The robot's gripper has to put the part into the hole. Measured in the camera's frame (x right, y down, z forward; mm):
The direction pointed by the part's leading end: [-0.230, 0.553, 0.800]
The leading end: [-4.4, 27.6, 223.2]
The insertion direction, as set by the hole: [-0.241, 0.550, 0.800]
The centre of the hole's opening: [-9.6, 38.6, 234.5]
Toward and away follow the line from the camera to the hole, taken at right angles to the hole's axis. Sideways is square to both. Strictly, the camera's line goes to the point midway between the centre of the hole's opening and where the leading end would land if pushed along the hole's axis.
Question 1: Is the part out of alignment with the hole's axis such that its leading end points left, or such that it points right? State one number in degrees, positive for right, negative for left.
1
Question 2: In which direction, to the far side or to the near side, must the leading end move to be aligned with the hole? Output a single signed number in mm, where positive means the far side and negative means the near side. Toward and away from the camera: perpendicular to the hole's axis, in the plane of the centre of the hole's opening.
-3.0
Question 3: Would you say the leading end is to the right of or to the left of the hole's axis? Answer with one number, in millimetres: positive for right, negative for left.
0.1
